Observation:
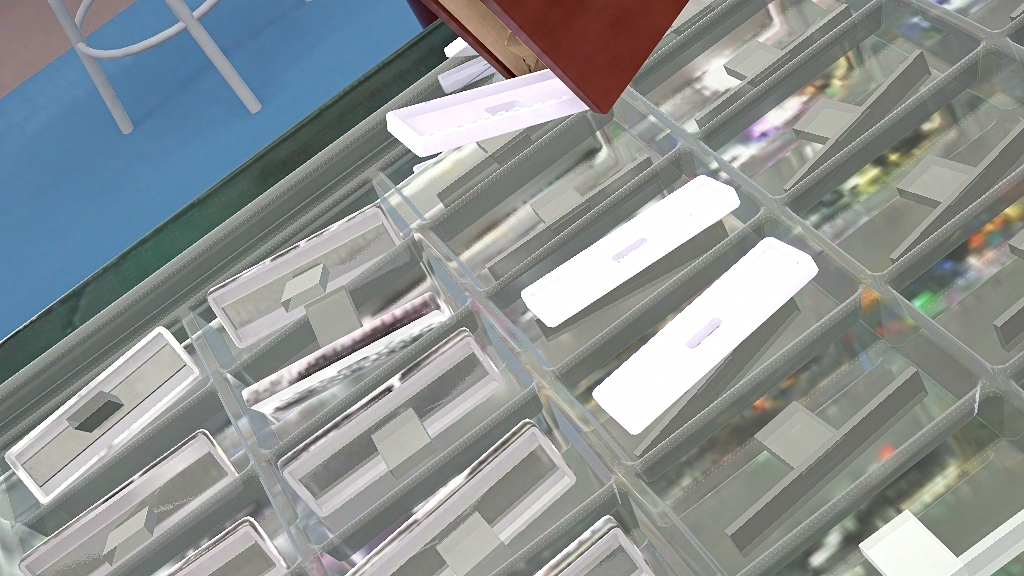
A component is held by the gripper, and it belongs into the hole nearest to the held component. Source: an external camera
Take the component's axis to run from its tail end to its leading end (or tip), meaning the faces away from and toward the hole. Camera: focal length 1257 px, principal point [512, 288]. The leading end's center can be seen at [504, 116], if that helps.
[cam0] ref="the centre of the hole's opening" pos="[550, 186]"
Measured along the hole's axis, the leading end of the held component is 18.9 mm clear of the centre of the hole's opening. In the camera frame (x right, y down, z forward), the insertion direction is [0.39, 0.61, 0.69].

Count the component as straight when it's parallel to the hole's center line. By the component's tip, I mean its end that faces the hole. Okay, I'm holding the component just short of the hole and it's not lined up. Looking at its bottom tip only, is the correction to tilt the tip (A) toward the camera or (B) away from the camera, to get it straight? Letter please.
B
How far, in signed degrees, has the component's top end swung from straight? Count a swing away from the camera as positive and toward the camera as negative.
+9°
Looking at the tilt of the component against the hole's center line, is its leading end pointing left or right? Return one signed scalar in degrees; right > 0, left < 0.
-24
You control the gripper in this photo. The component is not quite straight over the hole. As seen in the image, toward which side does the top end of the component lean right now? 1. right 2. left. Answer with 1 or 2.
1
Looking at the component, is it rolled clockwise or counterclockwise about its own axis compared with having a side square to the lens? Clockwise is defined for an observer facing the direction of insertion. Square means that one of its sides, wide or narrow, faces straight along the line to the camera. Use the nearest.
Counterclockwise
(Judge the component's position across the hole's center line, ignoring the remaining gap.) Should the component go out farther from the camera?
Yes
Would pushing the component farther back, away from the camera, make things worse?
No
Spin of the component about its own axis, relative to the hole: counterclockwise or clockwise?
Counterclockwise
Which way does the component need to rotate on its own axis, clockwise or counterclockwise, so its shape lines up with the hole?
Clockwise
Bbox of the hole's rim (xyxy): [427, 90, 680, 291]
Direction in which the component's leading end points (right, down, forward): [0.04, 0.84, 0.54]
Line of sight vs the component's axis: 65°
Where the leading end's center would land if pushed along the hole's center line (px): [548, 195]
